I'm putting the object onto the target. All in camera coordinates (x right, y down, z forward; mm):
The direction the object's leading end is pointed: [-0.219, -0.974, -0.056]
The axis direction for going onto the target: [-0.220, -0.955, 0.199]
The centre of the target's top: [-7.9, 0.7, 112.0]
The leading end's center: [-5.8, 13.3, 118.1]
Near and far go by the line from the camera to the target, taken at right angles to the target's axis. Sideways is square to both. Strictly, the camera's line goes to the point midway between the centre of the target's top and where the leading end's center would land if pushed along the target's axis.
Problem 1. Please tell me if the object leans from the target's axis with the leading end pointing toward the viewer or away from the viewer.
Toward
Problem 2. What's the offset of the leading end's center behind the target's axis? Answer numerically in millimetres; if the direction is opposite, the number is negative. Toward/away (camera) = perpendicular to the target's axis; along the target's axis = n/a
8.6
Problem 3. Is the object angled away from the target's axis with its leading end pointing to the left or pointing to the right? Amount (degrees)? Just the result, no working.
Left, 1°
